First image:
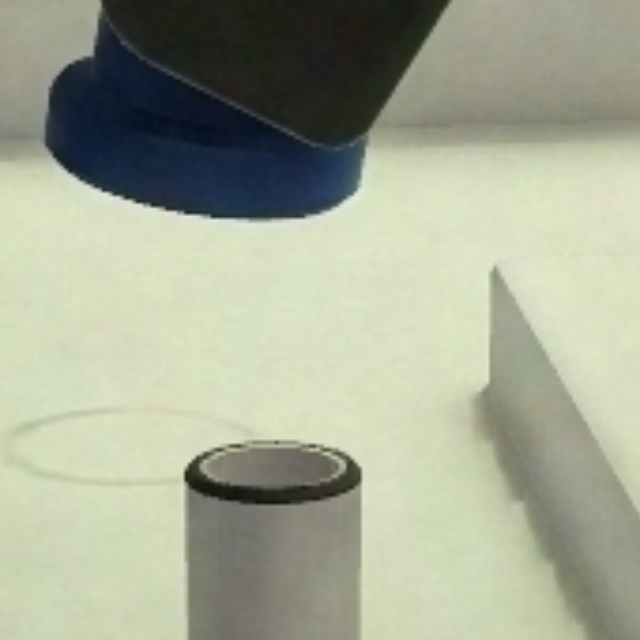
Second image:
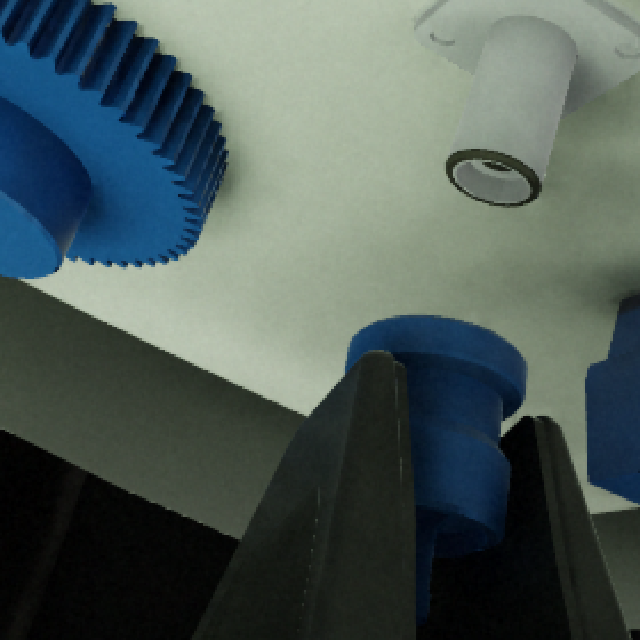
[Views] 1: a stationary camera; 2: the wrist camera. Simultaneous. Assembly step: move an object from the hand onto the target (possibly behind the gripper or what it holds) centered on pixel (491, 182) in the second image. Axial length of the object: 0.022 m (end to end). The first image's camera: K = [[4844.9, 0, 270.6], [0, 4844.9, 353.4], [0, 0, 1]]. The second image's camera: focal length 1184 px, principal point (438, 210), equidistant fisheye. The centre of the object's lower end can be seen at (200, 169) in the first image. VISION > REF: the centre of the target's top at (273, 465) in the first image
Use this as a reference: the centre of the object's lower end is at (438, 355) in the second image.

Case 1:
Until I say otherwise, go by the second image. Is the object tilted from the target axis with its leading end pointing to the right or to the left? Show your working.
Leading end at (438, 355)
10 mm back along its center line: (422, 468)
If it were straight, that would be at (404, 468)
The difference has a component of 17.2 px to the right
At about 12.76 px/mm, that's 17.2 / 12.76 = 1.3 mm
Its back end leans asin(1.3 / 10) = 7° that way, so its leading end points to the left
Answer: Left

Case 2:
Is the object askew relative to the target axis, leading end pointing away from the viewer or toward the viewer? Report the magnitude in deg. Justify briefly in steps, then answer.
If it were straight, the object would be seen about 69° from end-on
It's seen about 64° from end-on
Its back end leans 69 - 64 = 5° toward the viewer, so its leading end points away from the viewer
Answer: 5° away

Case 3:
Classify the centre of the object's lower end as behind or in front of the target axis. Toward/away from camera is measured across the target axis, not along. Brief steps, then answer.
The second image: leading end at (438, 355), target at (491, 182)
The first image: leading end at (200, 169), target at (273, 465)
Let g be the gap along the axis, d the offset away from the second image's camera, and s the offset to the right in the second image
s ≈ -0.1 mm
In the second image it looks 14.8 mm out along the axis: 0.87 g + 0.49 d = 14.8
In the first image it looks -3.3 mm across the axis (right is positive): -0.86 d + 0.51 s = -3.3
Solving: g = 14.9 mm, d = 3.8 mm
Answer: Behind
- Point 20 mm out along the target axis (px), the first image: (271, 49)
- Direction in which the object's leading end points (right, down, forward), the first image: [-0.15, 0.93, 0.34]
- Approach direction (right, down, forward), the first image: [0.00, 0.96, 0.28]
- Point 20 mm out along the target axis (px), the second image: (426, 399)
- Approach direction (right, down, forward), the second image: [0.27, -0.85, 0.46]
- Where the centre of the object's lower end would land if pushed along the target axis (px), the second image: (485, 202)
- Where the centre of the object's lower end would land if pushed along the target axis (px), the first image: (203, 478)

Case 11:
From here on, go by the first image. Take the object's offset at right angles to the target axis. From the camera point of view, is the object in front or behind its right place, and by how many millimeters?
In front, 1.9 mm

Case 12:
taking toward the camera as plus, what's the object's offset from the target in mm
+1.9 mm
